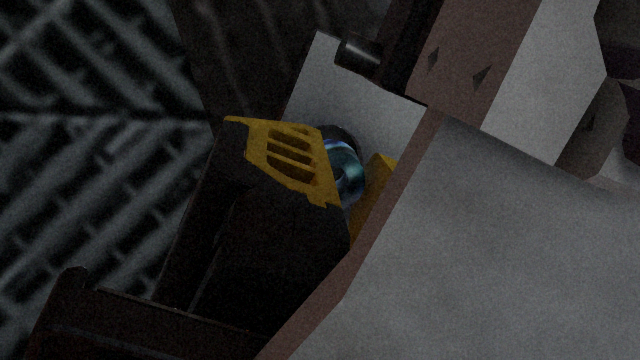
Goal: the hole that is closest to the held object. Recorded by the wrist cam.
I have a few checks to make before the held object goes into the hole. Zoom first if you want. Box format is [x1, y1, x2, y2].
[250, 100, 390, 240]
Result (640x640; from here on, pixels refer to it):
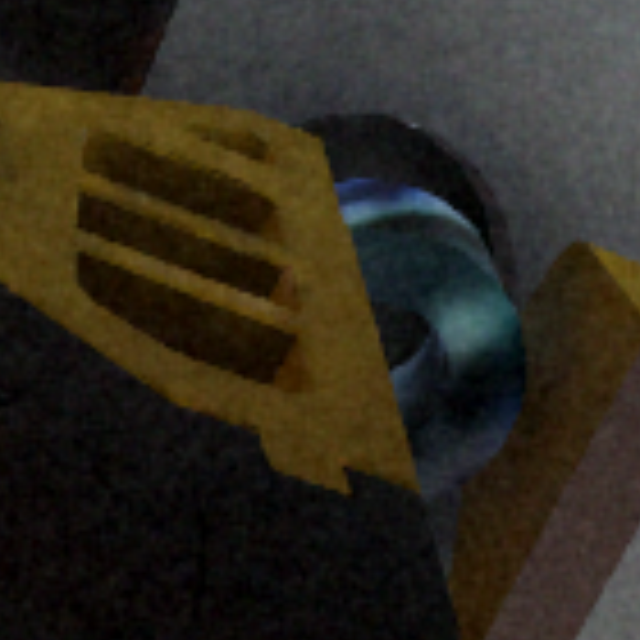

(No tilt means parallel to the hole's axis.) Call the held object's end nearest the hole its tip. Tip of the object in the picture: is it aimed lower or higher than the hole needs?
higher

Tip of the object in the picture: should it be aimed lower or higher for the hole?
lower

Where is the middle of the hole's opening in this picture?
[354, 276]

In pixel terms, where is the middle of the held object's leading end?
[363, 310]

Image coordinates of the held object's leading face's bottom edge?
[361, 441]

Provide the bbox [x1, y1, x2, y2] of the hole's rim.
[192, 113, 514, 437]

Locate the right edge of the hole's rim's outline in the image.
[516, 274]

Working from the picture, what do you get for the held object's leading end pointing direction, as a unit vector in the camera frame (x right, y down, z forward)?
[-0.06, -0.31, 0.95]

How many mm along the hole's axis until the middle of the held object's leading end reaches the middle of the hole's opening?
Hard to tell from nearly end-on: roughly 9 to 30 mm. A look from the side would settle it.

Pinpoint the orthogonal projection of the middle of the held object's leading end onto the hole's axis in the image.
[396, 305]

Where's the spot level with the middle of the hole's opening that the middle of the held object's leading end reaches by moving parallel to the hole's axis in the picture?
[324, 280]
